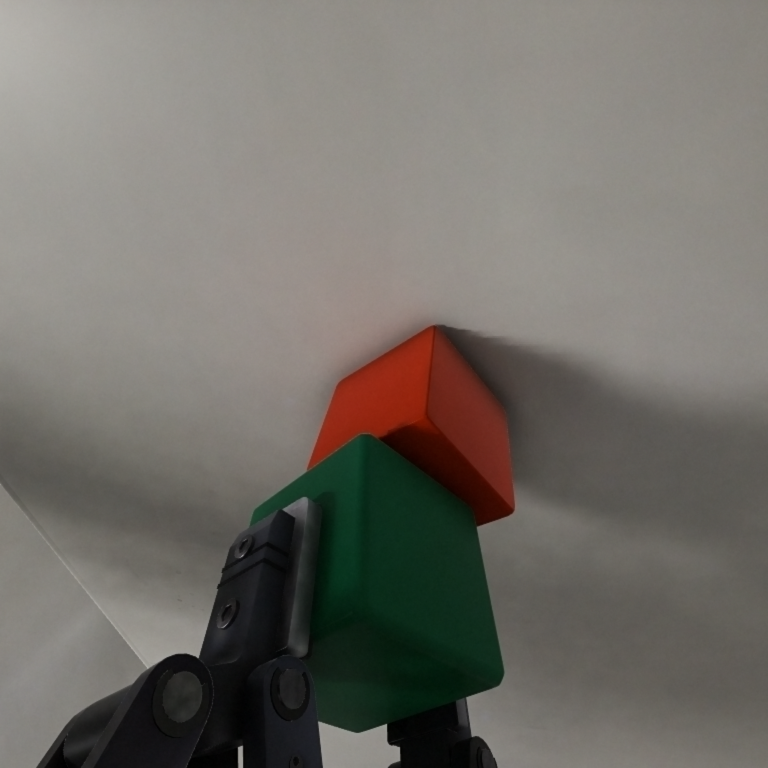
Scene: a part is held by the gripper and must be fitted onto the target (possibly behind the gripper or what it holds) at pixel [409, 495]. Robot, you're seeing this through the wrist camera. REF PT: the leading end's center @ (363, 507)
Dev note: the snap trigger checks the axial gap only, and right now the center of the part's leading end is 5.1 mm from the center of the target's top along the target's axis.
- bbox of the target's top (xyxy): [302, 415, 517, 555]
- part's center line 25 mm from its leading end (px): (362, 583)
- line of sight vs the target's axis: 51°
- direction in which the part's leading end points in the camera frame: [-0.02, -0.61, 0.79]
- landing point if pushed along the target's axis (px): (366, 494)
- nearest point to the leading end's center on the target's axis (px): (407, 508)
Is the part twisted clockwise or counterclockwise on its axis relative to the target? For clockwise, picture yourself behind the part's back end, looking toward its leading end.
counterclockwise
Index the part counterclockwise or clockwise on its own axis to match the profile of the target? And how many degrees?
4° clockwise
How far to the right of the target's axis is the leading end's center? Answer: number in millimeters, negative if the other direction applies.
-13.6
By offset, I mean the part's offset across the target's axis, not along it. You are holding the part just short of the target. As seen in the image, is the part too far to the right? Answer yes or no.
No
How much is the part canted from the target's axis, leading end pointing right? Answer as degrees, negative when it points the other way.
-8
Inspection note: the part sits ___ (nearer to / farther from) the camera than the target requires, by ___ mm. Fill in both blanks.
Farther from, 3.2 mm
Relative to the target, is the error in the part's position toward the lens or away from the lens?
Away from the lens
